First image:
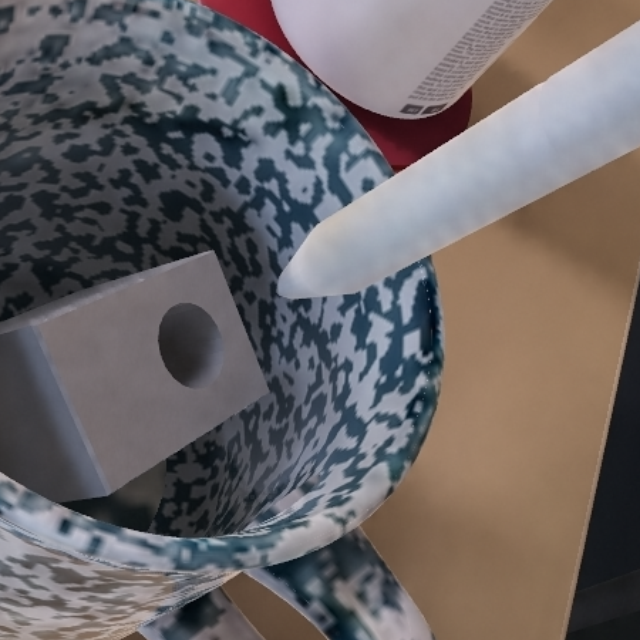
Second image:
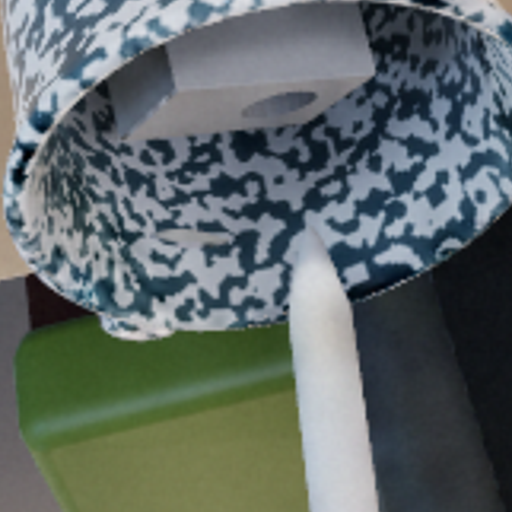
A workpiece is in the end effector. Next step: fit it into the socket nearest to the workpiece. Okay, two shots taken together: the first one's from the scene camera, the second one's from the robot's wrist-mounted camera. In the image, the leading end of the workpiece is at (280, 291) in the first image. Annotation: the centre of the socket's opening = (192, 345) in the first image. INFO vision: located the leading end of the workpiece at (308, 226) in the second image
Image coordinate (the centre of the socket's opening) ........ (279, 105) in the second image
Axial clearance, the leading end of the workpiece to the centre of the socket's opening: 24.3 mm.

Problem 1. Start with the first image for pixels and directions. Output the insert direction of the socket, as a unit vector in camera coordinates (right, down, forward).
[-0.83, 0.14, 0.53]
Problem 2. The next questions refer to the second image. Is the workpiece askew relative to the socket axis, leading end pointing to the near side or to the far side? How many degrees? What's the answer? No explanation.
16 degrees to the far side
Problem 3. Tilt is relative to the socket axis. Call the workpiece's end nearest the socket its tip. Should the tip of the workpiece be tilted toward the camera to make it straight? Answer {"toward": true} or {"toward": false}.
{"toward": true}
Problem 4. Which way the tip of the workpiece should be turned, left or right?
It should be turned to the left.
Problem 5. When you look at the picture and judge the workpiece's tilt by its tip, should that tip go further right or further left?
The tip should go further left.
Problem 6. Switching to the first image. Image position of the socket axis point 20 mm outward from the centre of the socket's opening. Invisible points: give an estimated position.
(284, 323)
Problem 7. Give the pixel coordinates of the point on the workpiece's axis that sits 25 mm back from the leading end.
(379, 234)
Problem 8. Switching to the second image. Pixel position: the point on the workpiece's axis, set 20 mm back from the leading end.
(322, 333)
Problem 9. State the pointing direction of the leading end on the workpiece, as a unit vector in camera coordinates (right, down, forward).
[-0.05, -0.88, 0.47]
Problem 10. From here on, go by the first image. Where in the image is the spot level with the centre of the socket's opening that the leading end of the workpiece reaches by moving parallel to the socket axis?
(165, 321)
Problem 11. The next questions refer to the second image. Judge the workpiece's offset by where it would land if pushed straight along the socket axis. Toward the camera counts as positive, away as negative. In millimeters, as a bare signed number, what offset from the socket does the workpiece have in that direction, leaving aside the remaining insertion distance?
6.3
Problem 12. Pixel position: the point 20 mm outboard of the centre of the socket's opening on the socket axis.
(304, 209)
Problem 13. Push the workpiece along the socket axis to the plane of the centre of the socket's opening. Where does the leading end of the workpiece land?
(276, 96)
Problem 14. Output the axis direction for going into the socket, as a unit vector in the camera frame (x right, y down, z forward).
[-0.21, -0.95, 0.22]
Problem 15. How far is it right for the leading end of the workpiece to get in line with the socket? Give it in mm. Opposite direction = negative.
0.0
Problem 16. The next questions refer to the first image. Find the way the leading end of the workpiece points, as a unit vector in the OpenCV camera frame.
[-0.63, 0.22, 0.74]
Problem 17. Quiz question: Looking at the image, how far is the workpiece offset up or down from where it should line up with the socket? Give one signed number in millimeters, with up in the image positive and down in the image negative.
+4.8 mm
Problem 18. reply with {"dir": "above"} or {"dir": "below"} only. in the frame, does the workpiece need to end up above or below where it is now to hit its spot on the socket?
{"dir": "below"}
